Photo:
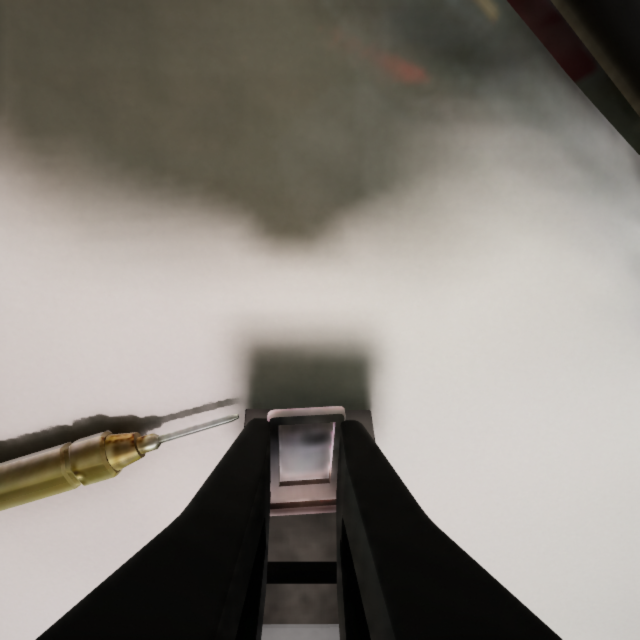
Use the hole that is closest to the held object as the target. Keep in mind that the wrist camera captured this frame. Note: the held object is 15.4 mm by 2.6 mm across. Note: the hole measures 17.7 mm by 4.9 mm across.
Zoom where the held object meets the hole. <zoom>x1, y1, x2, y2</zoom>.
<zoom>130, 290, 460, 620</zoom>
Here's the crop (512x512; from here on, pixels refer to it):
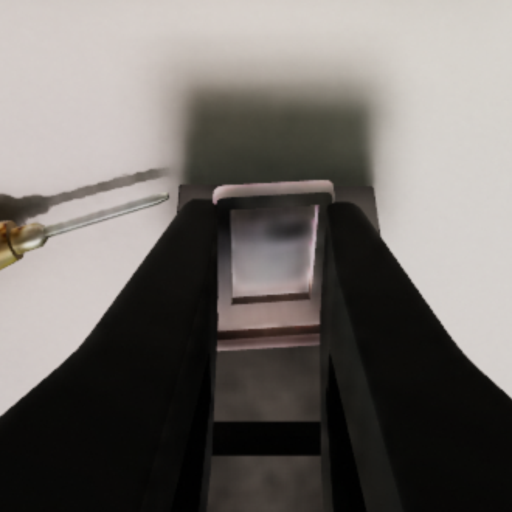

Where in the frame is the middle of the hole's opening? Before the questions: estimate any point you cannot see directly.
[282, 438]

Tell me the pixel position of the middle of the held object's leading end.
[268, 340]

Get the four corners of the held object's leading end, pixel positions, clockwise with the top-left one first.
[195, 335], [340, 326], [342, 344], [195, 354]

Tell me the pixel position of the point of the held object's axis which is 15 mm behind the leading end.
[264, 234]

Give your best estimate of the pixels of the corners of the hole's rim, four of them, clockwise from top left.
[206, 421], [356, 421], [359, 455], [205, 455]

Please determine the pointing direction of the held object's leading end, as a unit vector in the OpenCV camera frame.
[0.02, 0.83, 0.55]

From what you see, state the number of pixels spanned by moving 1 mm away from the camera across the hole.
7.0

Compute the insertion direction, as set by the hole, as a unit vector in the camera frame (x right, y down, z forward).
[-0.04, 0.85, 0.53]

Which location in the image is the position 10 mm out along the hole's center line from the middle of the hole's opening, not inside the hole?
[285, 378]

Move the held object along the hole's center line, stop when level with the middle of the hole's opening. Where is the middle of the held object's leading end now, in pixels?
[264, 458]

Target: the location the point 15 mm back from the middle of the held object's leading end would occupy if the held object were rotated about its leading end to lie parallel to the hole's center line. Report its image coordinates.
[272, 231]

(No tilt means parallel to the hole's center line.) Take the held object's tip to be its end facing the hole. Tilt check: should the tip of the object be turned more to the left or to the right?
left

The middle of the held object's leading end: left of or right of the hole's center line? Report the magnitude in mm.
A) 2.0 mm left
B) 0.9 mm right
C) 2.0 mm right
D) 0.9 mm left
A

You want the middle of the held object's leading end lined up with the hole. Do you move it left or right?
Right

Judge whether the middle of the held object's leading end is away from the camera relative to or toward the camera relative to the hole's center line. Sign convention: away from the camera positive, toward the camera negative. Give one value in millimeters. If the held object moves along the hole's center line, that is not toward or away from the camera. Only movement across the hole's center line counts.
-3.0

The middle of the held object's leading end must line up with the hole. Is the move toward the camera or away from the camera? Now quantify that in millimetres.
3.0 mm away

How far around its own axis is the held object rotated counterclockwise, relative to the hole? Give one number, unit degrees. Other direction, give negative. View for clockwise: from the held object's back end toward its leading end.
+2

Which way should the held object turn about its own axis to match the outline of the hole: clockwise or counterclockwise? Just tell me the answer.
Clockwise

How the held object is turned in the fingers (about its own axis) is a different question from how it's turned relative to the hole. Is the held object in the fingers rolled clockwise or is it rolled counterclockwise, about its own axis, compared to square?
Counterclockwise

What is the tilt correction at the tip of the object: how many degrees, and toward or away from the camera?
2° toward the camera

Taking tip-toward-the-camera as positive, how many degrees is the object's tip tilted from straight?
-2 degrees
